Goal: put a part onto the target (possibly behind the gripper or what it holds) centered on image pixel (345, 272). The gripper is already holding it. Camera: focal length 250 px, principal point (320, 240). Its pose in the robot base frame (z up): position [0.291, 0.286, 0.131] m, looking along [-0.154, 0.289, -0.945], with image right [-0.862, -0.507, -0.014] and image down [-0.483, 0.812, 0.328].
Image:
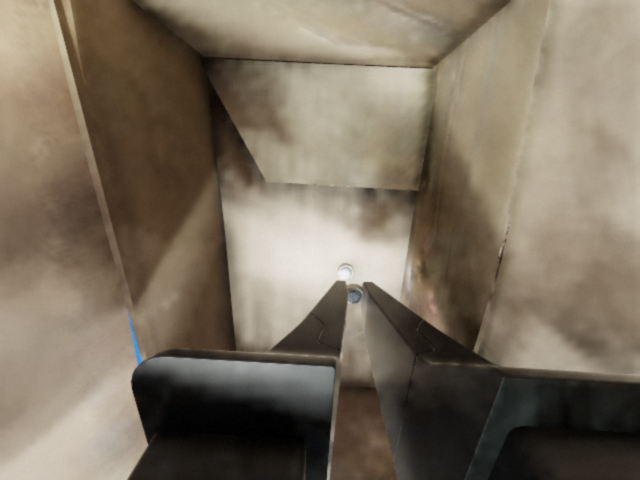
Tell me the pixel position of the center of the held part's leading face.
(353, 291)
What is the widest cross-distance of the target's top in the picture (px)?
16
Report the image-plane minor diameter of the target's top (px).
14
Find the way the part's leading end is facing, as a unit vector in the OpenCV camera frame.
[0.04, -0.42, 0.91]
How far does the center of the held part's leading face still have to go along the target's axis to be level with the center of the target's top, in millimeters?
28 mm
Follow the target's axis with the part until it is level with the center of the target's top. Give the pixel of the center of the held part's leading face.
(347, 264)
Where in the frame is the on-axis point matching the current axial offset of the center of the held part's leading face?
(351, 302)
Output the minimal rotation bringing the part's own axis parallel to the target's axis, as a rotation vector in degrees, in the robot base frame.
[5, 1, 0]
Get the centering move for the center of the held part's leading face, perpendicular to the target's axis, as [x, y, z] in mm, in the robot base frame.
[-2.2, 4.8, 0.0]
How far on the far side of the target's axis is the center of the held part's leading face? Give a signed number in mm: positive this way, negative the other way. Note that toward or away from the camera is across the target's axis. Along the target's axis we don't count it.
-5
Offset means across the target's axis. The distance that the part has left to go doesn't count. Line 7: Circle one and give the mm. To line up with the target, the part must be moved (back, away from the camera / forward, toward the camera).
Back, away from the camera, 5 mm
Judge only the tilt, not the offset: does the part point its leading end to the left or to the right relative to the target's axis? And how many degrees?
Hard to tell from this view: probably between 4° left and 28° right. I'd look again from closer, or from another side.
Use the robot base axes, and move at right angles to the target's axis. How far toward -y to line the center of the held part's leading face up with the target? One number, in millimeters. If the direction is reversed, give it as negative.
-5
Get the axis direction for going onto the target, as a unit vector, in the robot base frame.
[0.00, 0.00, -1.00]
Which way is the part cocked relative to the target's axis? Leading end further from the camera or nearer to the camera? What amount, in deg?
Hard to tell from this view: probably between 11° nearer and 21° further. A closer look or another angle would help.
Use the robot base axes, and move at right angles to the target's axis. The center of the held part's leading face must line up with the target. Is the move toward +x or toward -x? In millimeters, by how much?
2 mm -x
